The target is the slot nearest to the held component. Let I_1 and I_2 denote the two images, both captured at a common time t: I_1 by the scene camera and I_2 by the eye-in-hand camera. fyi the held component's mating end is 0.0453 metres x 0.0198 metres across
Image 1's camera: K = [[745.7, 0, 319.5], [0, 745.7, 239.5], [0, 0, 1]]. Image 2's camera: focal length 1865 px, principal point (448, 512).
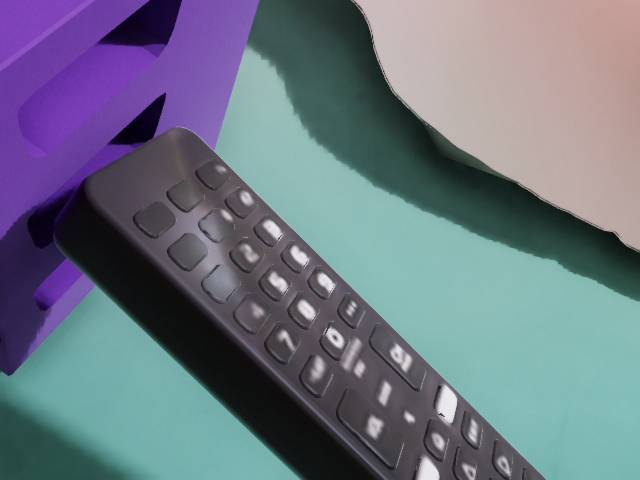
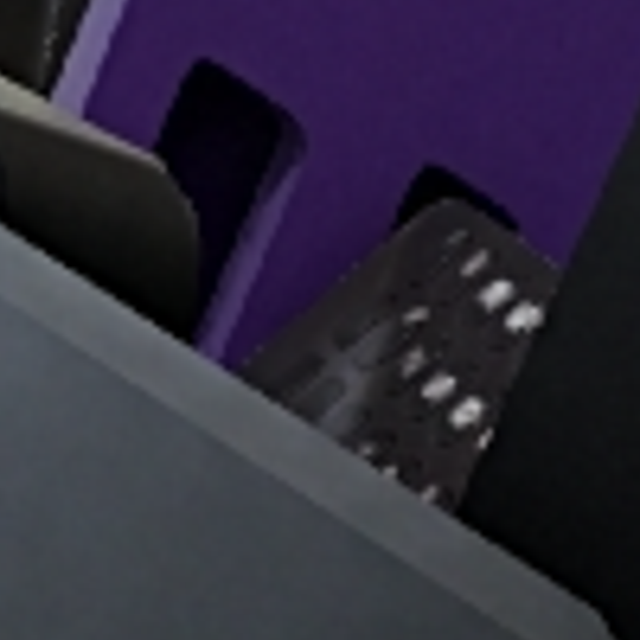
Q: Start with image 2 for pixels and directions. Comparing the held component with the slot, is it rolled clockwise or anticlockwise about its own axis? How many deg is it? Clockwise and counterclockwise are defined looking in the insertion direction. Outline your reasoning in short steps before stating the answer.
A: Across its leading end, its midline runs from (254, 418) to (466, 239)
Matched to the slot, that would run from (302, 450) to (421, 202)
So it's rolled about 28° clockwise
Answer: Clockwise, 28°
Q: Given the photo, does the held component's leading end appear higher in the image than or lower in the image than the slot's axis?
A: Higher
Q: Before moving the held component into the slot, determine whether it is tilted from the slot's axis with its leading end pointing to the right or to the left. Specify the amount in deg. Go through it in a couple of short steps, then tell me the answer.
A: Leading end at (361, 328)
30 mm back along its center line: (441, 403)
If it were straight, that would be at (412, 374)
The difference has a component of 30.3 px to the right
At about 7.27 px/mm, that's 30.3 / 7.27 = 4.2 mm
Its back end leans asin(4.2 / 30) = 8° that way, so its leading end points to the left
Answer: Left, 8°
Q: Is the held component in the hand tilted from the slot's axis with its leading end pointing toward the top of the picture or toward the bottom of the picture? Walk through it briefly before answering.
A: Leading end at (361, 328)
30 mm back along its center line: (441, 403)
If it were straight, that would be at (412, 374)
The difference has a component of 32.3 px toward the bottom of the picture
At about 7.31 px/mm, that's 32.3 / 7.31 = 4.4 mm
Its back end leans asin(4.4 / 30) = 8° that way, so its leading end points toward the top of the picture
Answer: Up
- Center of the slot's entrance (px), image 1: (100, 173)
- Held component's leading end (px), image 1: (113, 172)
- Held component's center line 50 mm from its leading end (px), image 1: (278, 333)
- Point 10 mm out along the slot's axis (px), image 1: (135, 198)
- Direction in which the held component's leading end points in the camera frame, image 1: [-0.71, -0.70, -0.08]
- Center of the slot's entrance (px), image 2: (419, 326)
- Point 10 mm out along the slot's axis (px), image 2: (436, 340)
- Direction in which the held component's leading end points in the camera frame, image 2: [-0.40, -0.42, 0.82]
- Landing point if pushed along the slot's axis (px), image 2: (352, 321)
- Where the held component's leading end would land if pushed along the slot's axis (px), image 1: (92, 158)
